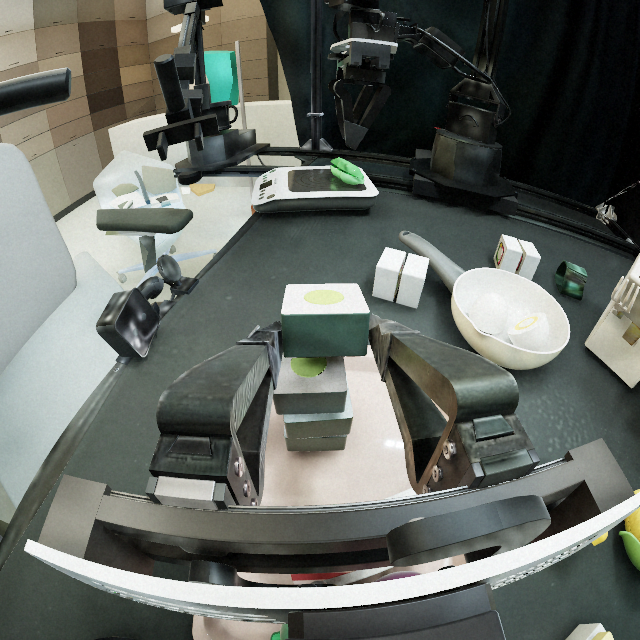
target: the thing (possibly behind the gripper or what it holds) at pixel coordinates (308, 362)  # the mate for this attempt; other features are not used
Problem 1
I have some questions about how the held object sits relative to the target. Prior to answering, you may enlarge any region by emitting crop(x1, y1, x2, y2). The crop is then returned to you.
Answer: crop(210, 230, 420, 440)
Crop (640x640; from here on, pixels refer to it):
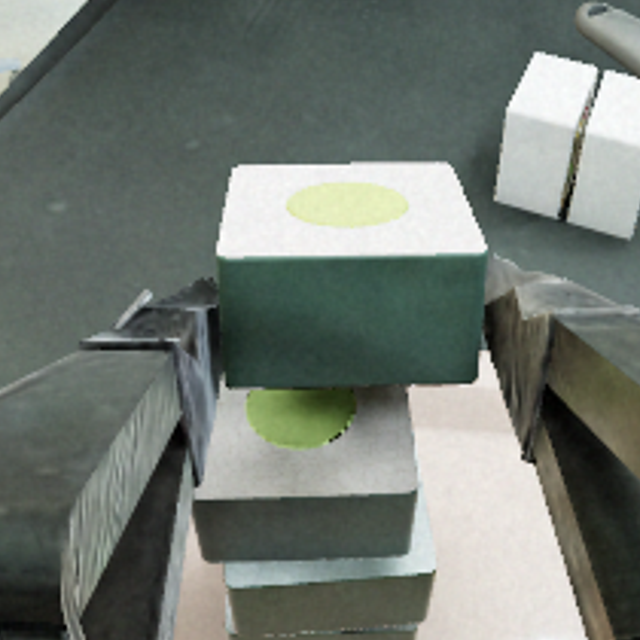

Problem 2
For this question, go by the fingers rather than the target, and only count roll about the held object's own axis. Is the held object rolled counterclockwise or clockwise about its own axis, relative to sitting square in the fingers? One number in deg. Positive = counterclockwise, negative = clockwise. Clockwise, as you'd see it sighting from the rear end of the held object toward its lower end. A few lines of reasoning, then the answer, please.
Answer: Across its lower end, its midline runs from (231, 330) to (461, 326)
Square in the fingers, that would run from (231, 331) to (461, 325)
So it's rolled about 1° clockwise
Final answer: -1

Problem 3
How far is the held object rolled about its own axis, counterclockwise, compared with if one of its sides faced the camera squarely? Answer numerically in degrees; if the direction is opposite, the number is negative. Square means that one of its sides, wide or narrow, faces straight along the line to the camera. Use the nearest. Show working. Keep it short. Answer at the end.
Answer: Across its lower end, its midline runs from (231, 330) to (461, 326)
Square to the camera, that would run from (231, 327) to (462, 328)
So it's rolled about 3° counterclockwise
Final answer: 3

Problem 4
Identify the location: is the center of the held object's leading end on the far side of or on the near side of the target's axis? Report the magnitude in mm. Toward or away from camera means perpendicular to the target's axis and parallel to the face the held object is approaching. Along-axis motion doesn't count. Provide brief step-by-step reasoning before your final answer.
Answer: Lower end at (346, 328), target at (300, 403)
Gap along the axis ≈ 14.6 mm
Pushed straight on, it lands at (345, 387)
Its miss has a component of 15.6 px to the far side
Scale that way ≈ 4.6 px/mm
Offset = 15.6 / 4.6 = 3.4 mm
Final answer: far side, 3.4 mm

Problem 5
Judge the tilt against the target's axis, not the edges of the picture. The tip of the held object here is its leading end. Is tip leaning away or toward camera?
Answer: toward

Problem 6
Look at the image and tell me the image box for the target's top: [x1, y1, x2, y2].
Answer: [184, 319, 422, 499]

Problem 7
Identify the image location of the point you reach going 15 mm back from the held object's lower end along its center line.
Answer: (347, 241)

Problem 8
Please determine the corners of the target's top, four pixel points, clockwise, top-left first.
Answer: (195, 325), (400, 319), (422, 492), (184, 499)

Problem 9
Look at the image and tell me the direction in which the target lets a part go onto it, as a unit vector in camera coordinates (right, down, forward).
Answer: [0.00, 0.72, 0.69]

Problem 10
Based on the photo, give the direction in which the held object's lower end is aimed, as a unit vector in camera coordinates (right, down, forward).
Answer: [0.00, 0.90, 0.43]

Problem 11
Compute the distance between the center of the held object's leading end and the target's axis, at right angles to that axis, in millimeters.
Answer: 8.4 mm
